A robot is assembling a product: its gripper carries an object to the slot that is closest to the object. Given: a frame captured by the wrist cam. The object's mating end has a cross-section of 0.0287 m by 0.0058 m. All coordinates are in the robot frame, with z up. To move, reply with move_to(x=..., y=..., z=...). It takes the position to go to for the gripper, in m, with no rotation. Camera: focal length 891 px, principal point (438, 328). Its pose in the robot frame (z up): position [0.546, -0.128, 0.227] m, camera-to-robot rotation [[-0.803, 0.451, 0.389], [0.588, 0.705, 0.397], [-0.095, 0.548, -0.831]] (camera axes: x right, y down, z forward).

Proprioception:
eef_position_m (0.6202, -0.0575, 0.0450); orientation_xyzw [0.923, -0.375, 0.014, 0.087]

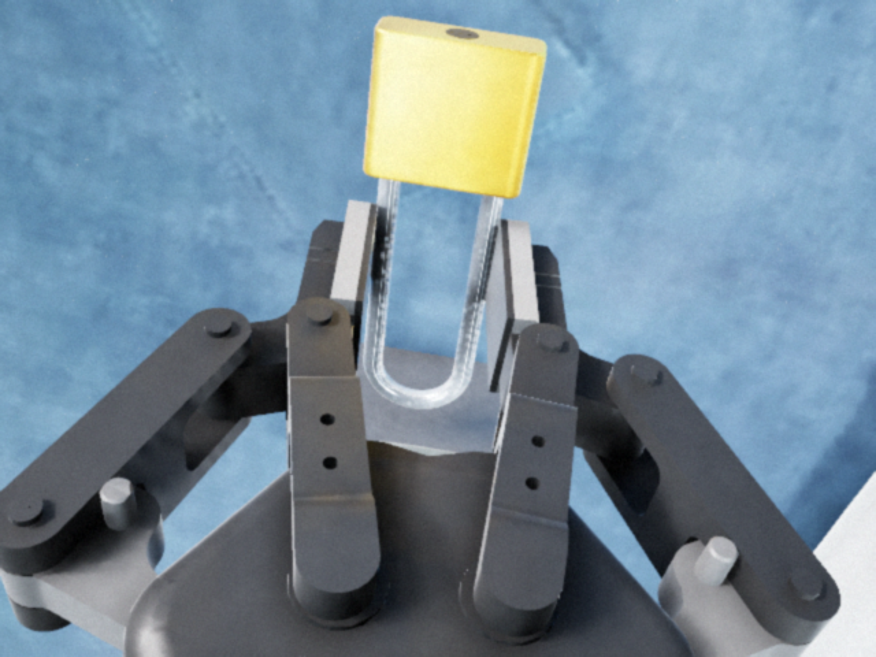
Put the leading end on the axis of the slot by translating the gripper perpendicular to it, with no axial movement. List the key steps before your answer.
Now at (0.6202, -0.0575, 0.0450)
Move by (-0.0058, 0.0056, 0.0082)
x: 0.6202 - 0.0058 = 0.6144
y: -0.0575 + 0.0056 = -0.0519
z: 0.0450 + 0.0082 = 0.0532
Final answer: move_to(x=0.6144, y=-0.0519, z=0.0532)
